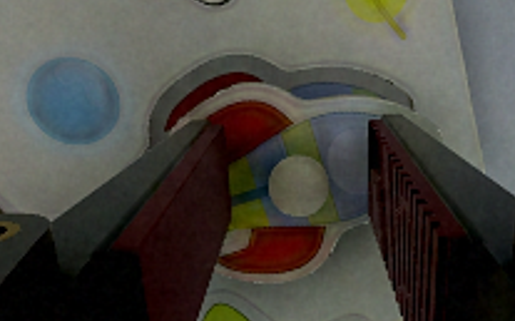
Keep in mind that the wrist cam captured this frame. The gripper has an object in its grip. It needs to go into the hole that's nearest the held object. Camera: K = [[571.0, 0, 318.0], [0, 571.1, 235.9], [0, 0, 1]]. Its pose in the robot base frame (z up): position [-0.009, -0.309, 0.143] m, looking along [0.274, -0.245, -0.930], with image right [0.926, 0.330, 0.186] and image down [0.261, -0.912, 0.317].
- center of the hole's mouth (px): [270, 152]
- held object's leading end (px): [286, 179]
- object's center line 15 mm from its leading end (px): [284, 197]
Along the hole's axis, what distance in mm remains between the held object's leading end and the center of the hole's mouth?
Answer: Can't tell exactly when looking along the axis: about 0 to 9 mm. A side view would settle it.
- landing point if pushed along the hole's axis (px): [282, 173]
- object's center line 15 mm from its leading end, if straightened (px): [296, 195]
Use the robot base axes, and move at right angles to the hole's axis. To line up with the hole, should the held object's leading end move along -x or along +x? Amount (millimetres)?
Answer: -x, 4.5 mm
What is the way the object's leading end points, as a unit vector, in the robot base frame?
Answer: [0.14, 0.07, -0.99]
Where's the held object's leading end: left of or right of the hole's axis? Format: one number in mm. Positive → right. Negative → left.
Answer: +2.9
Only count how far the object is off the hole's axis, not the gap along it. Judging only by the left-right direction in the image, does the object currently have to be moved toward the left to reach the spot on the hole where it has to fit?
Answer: Yes
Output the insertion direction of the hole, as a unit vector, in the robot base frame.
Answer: [0.00, 0.00, -1.00]
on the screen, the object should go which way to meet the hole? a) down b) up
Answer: b
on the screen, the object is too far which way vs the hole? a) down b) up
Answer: a
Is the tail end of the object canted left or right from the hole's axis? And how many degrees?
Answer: left, 9°
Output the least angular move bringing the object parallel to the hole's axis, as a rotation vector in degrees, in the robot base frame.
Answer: [-4, 8, 0]
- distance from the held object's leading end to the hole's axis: 5.9 mm
